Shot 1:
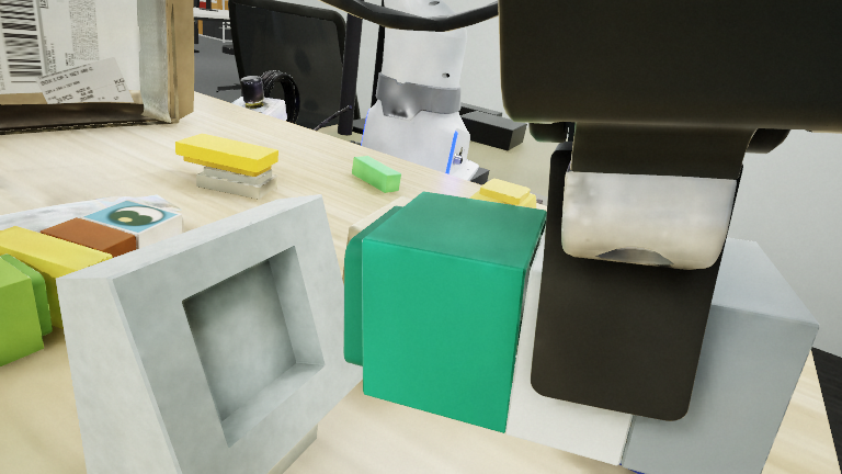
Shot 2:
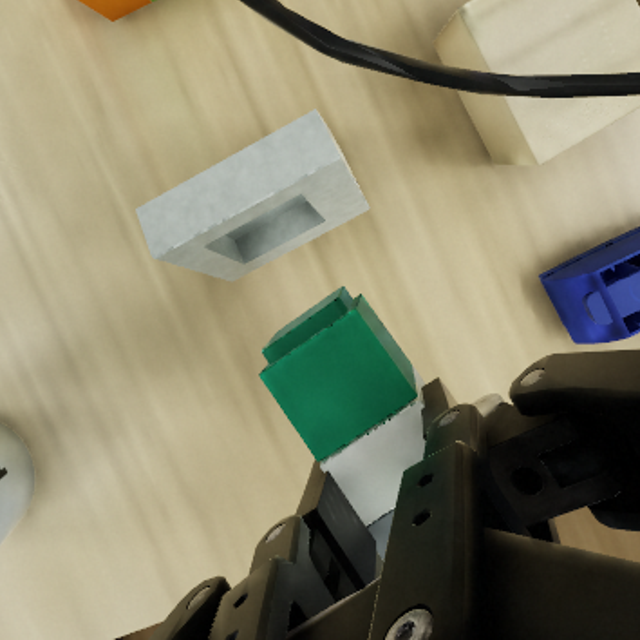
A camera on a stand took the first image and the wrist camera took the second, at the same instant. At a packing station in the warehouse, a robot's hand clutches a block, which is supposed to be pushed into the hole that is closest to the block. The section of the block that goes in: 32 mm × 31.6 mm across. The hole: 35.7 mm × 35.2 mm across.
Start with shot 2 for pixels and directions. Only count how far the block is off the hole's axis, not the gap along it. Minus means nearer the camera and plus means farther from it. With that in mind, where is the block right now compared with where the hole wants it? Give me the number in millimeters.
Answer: -14.0 mm

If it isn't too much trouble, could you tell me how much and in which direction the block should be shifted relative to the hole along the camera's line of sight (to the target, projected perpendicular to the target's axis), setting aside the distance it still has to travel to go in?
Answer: 14.0 mm away from the camera

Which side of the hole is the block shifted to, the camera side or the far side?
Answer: The camera side, 14.0 mm.

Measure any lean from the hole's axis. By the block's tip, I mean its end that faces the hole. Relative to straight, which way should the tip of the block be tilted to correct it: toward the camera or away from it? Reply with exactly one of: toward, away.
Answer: away

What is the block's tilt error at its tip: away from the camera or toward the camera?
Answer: The tip is off by 14° toward the camera.

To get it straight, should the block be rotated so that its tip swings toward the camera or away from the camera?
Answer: Away from the camera

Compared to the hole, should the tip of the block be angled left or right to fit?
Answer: Right.
